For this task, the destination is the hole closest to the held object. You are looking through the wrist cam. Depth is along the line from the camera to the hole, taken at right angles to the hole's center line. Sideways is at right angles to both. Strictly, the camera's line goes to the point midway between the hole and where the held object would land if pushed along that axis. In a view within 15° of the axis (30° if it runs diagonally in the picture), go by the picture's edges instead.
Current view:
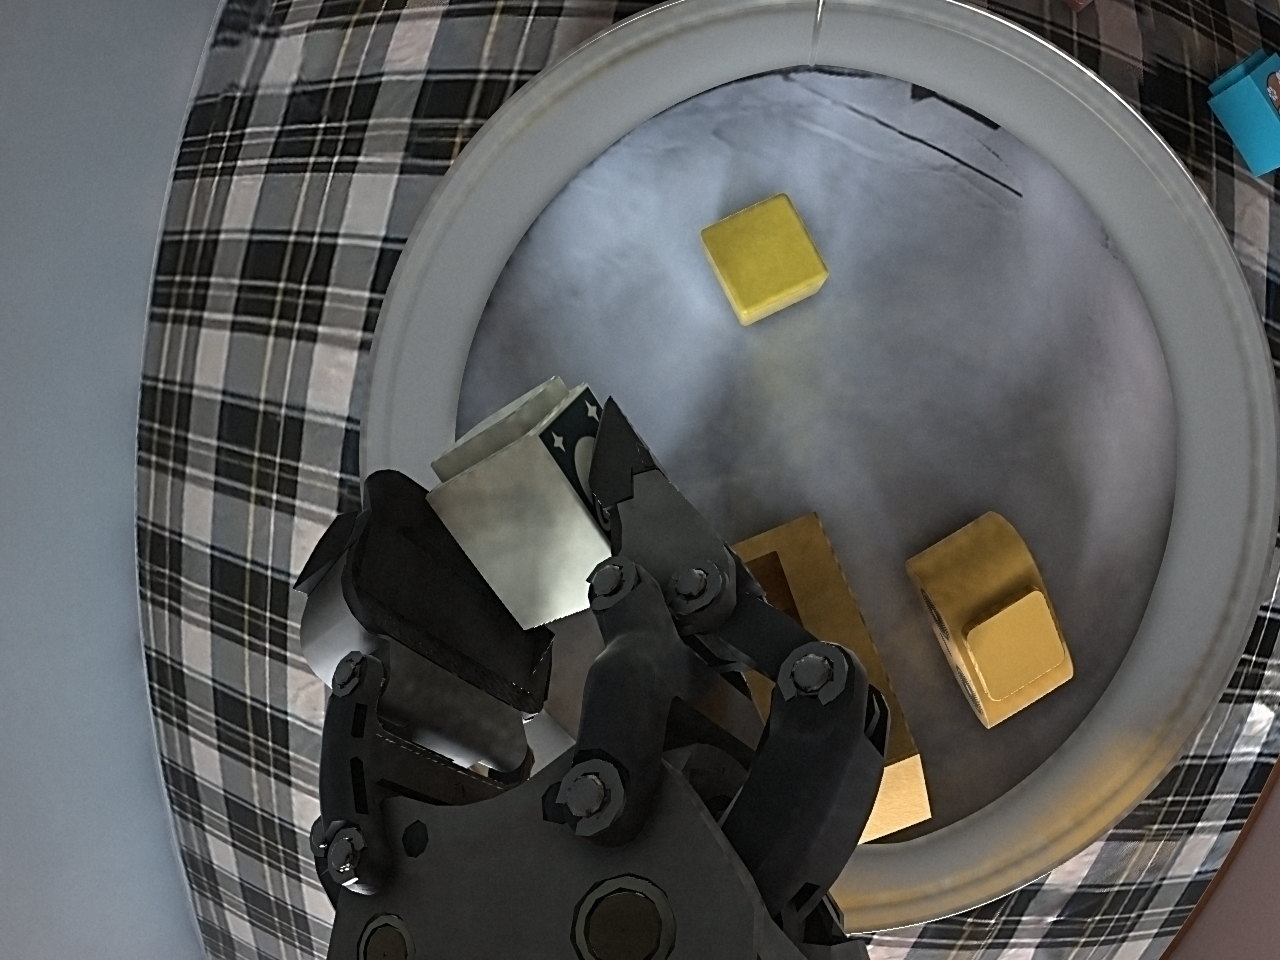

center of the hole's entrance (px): (730, 618)
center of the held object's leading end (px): (599, 570)
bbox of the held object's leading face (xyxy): [523, 512, 671, 631]
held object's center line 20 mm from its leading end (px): (549, 499)
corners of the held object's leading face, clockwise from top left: (569, 556), (671, 512), (639, 589), (523, 631)
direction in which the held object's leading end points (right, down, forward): [0.52, 0.81, 0.26]
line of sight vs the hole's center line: 41°
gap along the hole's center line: 32 mm
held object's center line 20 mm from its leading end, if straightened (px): (555, 509)
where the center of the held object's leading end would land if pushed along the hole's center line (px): (657, 649)
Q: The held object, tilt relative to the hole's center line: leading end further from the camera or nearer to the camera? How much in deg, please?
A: nearer, 19°
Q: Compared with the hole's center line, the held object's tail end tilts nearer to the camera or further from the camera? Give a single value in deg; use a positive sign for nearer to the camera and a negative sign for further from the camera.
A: -19
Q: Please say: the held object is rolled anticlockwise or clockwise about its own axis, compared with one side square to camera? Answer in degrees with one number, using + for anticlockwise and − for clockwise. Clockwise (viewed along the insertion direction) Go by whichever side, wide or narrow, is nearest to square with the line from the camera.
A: -34
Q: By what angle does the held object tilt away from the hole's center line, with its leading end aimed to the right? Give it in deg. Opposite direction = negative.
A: +1
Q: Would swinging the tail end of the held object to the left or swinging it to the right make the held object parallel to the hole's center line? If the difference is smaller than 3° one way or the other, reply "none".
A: none
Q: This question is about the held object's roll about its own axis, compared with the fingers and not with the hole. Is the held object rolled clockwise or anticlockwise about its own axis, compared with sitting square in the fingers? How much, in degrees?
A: clockwise, 10°
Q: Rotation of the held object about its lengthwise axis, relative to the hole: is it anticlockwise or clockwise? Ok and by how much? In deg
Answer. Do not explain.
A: clockwise, 12°
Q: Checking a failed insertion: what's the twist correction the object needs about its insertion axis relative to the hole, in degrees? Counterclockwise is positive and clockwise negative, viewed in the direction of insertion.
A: 12°
